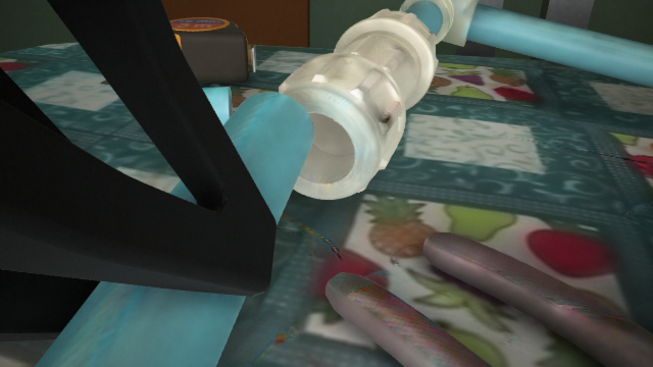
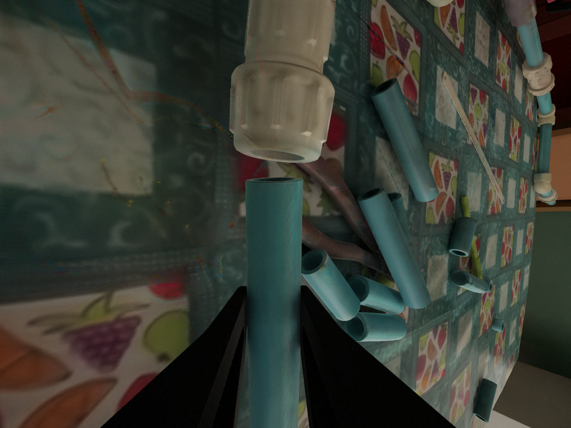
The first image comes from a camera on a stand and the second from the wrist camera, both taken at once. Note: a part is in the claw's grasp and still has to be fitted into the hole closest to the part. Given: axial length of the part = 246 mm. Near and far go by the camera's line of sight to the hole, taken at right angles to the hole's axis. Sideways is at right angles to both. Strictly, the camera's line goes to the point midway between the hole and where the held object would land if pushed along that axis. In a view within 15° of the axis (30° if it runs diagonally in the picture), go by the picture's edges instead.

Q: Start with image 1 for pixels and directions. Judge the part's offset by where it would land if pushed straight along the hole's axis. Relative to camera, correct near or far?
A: Far
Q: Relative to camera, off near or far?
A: Near
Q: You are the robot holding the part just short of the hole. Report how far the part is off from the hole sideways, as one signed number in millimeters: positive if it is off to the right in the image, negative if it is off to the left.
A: -11.8 mm
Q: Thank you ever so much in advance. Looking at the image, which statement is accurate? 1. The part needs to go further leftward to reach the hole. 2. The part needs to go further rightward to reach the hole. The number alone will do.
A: 2
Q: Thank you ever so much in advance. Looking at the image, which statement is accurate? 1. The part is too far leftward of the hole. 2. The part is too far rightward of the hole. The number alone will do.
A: 1
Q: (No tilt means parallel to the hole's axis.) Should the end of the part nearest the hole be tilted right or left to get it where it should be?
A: right
